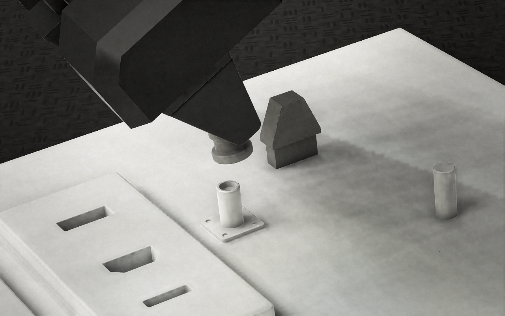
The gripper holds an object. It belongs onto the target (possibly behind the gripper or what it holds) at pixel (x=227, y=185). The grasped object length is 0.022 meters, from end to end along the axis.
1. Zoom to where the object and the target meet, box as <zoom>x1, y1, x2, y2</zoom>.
<zoom>180, 120, 280, 220</zoom>
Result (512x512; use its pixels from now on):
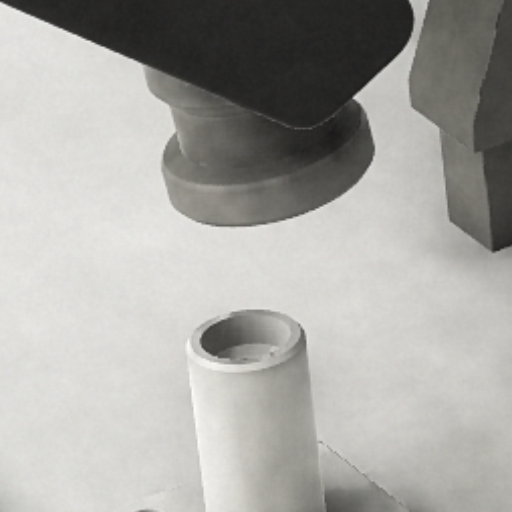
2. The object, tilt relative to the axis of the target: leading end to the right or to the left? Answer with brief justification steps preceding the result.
Leading end at (273,177)
10 mm back along its center line: (239,49)
If it were straight, that would be at (258,47)
The difference has a component of 19.0 px to the left
At about 14.7 px/mm, that's 19.0 / 14.7 = 1.3 mm
Its back end leans asin(1.3 / 10) = 7° that way, so its leading end points to the right
Answer: Right
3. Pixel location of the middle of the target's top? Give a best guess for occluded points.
(245,336)
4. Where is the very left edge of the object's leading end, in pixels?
(170,202)
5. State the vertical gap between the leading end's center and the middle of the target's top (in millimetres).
11.4 mm
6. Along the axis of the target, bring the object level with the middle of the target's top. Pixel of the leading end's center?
(290,323)
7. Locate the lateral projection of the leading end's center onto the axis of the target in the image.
(227,190)
